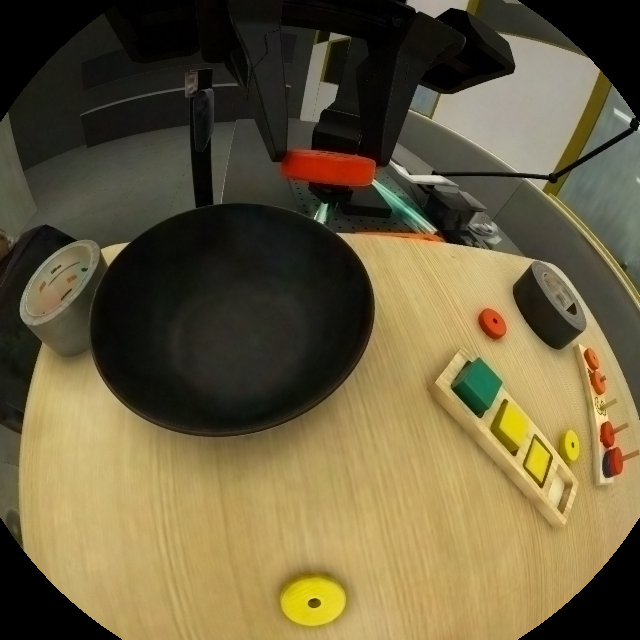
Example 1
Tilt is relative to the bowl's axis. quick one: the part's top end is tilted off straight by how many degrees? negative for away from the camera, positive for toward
-14°
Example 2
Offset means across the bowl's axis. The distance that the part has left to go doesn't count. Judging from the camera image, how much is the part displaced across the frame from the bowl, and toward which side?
45 mm toward the right
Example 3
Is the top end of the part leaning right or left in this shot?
Left.
